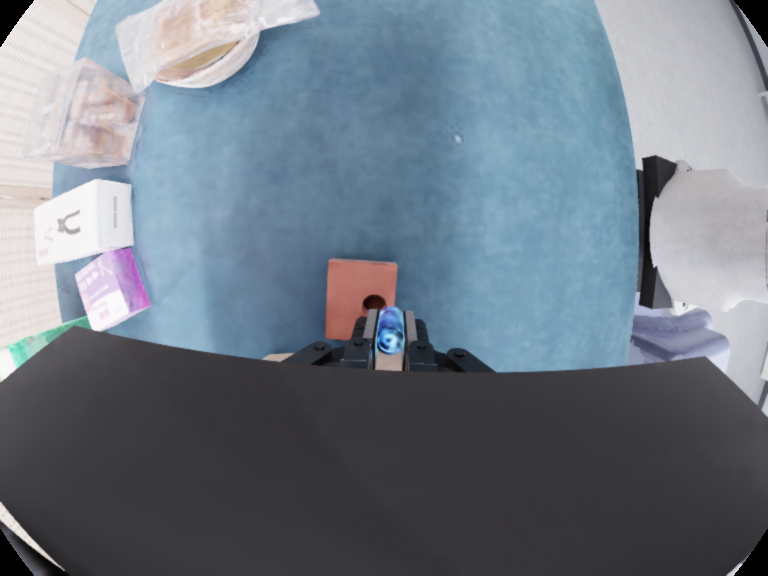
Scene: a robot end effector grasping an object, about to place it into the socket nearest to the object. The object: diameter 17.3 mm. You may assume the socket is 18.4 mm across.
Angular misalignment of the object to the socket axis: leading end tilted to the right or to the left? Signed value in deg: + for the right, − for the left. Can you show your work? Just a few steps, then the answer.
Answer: Leading end at [391, 318]
30 mm back along its center line: [390, 335]
If it were straight, that would be at [394, 331]
The difference has a component of 3.9 px to the left
At about 1.72 px/mm, that's 3.9 / 1.72 = 2.3 mm
Its tail end leans asin(2.3 / 30) = 4° that way, so its leading end points to the right
=> 4
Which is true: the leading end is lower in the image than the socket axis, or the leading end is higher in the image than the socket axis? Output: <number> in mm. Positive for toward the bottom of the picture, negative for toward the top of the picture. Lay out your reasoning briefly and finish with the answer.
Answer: Leading end at [391, 318], socket at [374, 306]
Gap along the axis ≈ 25.2 mm
Pushed straight in, it lands at [388, 309]
Its miss has a component of 3.1 px toward the bottom of the picture
Scale that way ≈ 1.3 px/mm
Offset = 3.1 / 1.3 = 2.4 mm
=> 2.4
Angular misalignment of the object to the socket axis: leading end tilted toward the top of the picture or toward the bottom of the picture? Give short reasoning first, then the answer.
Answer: Leading end at [391, 318]
30 mm back along its center line: [390, 335]
If it were straight, that would be at [394, 331]
The difference has a component of 4.6 px toward the bottom of the picture
At about 1.64 px/mm, that's 4.6 / 1.64 = 2.8 mm
Its tail end leans asin(2.8 / 30) = 5° that way, so its leading end points toward the top of the picture
=> Up
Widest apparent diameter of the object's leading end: 26 px
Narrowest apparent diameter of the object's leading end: 24 px
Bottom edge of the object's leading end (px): [390, 330]
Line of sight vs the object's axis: 20°
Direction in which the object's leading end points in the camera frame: [0.04, -0.25, 0.97]
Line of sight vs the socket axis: 13°
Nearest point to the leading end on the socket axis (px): [374, 314]
